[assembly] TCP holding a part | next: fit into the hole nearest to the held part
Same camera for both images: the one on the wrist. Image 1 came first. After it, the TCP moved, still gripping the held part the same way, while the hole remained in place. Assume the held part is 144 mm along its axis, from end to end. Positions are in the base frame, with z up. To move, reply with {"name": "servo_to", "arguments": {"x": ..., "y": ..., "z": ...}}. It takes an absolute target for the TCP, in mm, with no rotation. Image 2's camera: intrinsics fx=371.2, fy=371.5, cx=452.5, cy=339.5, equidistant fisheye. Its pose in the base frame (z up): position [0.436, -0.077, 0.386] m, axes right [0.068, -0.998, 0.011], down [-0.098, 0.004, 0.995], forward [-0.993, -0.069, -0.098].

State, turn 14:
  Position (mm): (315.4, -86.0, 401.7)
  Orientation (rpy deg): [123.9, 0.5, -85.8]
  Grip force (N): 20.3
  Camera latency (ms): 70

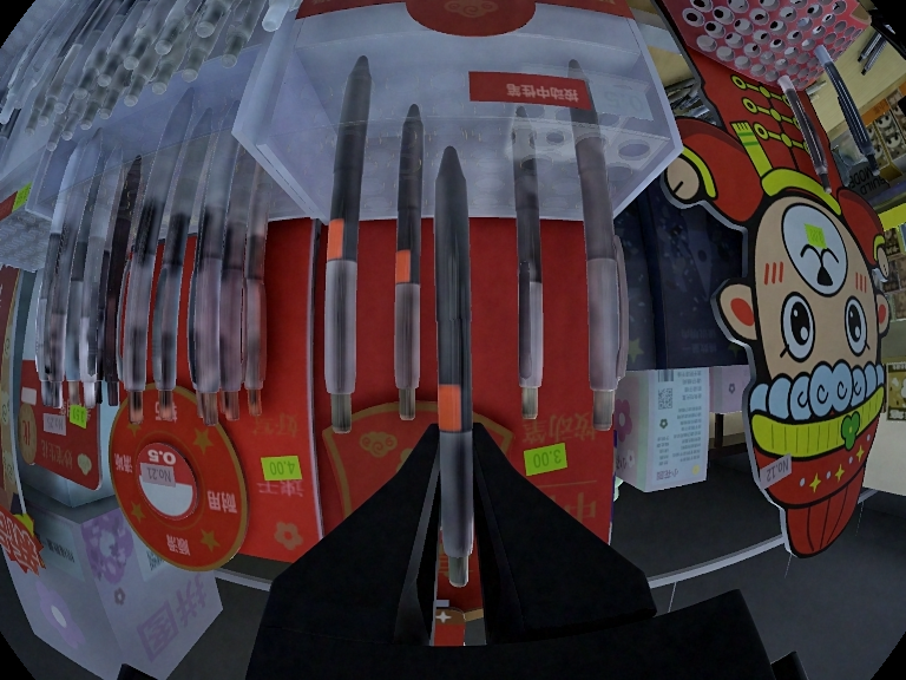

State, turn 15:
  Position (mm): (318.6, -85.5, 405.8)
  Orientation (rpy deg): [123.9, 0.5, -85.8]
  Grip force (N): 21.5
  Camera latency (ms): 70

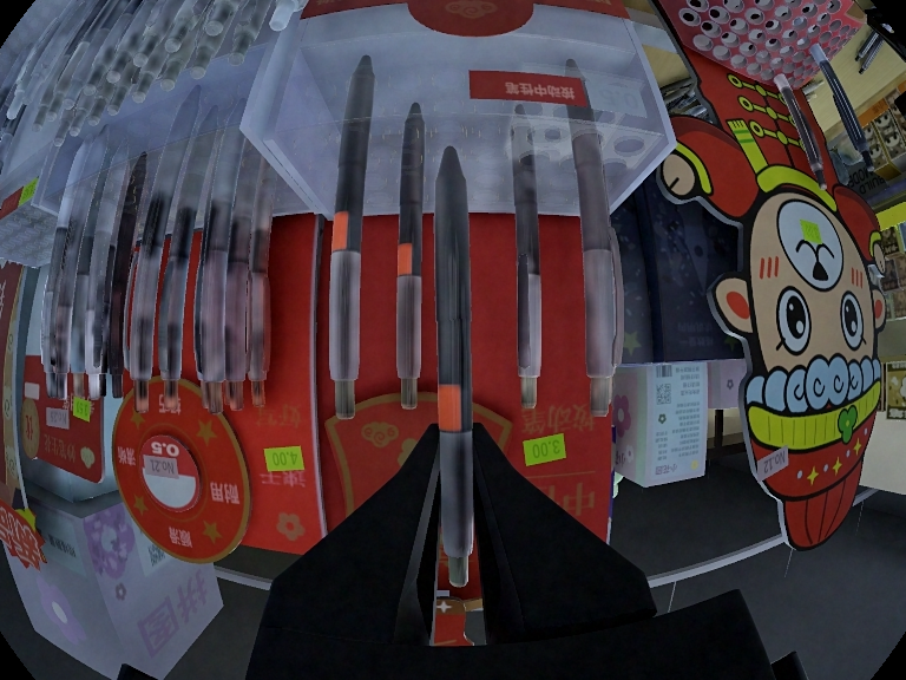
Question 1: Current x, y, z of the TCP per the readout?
(318.6, -85.5, 405.8)
